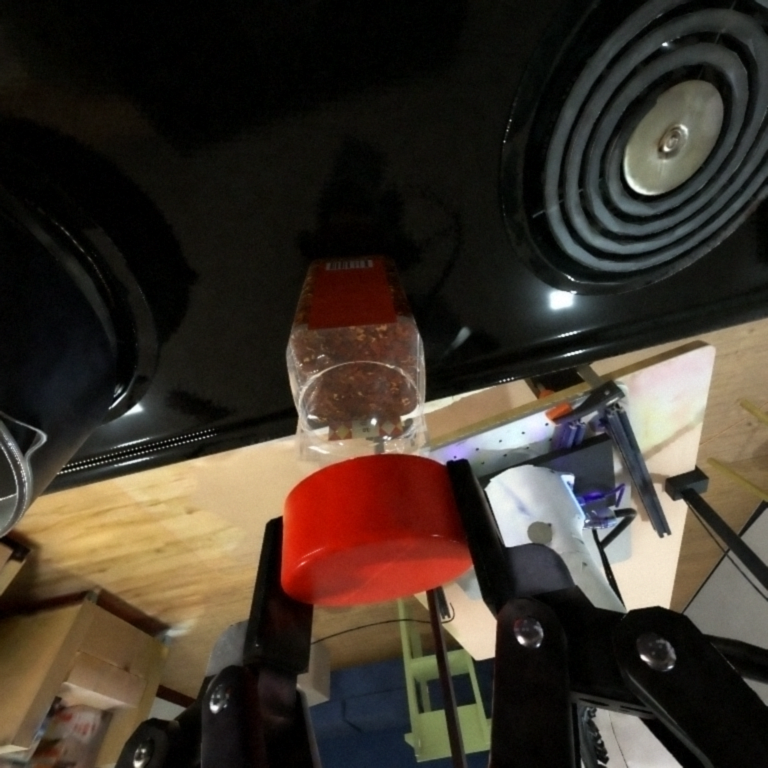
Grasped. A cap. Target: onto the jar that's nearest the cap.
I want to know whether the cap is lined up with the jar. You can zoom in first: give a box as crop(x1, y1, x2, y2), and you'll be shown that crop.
crop(170, 310, 500, 640)
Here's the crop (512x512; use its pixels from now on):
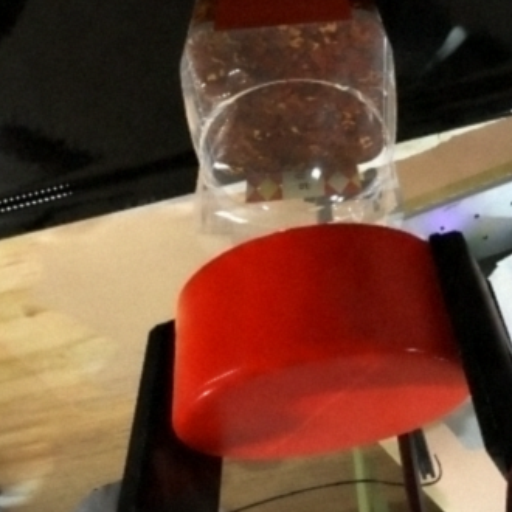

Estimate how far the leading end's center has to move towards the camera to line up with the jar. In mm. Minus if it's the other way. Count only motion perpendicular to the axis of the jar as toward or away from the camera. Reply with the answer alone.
1

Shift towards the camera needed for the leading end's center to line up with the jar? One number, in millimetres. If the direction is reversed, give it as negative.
1

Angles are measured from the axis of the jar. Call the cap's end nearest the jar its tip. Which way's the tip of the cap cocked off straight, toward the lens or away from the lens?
Toward

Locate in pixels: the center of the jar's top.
[300, 220]

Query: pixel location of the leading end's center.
[316, 299]

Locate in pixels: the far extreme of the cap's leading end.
[318, 352]

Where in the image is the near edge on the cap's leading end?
[313, 223]

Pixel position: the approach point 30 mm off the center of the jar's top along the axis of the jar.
[307, 335]
